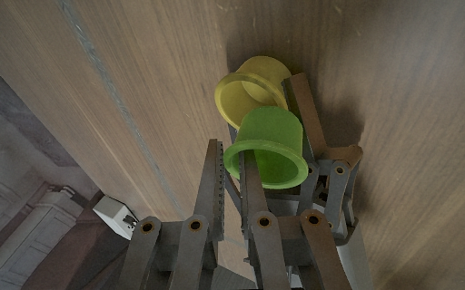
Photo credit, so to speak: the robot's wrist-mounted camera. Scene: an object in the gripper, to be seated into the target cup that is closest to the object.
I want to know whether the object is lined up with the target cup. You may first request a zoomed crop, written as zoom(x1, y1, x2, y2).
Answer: zoom(190, 20, 400, 230)
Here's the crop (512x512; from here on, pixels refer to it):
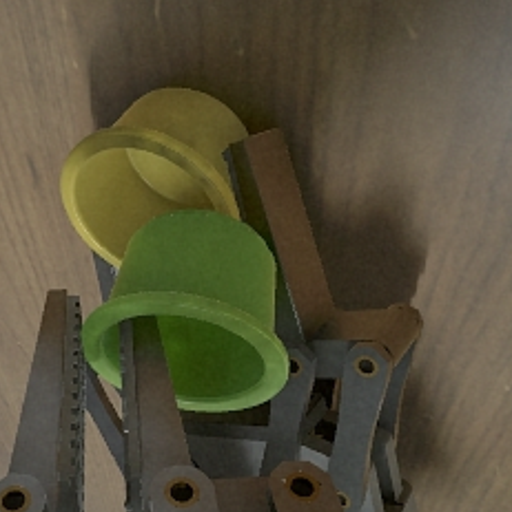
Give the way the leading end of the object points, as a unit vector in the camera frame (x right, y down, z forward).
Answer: [0.23, -0.81, 0.54]
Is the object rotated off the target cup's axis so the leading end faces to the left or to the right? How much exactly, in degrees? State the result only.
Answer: 14 degrees left
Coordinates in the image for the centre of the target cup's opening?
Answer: (143, 216)
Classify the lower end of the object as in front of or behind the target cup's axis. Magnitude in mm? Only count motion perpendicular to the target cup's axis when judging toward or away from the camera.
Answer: 6 mm in front
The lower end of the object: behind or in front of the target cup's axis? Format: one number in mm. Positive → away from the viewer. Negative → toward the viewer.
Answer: -6
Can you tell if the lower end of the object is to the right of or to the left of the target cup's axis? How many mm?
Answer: 19 mm right
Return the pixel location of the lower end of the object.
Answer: (201, 255)
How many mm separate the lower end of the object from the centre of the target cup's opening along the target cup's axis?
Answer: 7 mm
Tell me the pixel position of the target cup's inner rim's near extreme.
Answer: (171, 163)
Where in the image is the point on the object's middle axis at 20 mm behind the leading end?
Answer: (189, 315)
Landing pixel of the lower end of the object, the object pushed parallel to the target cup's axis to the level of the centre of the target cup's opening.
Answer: (210, 238)
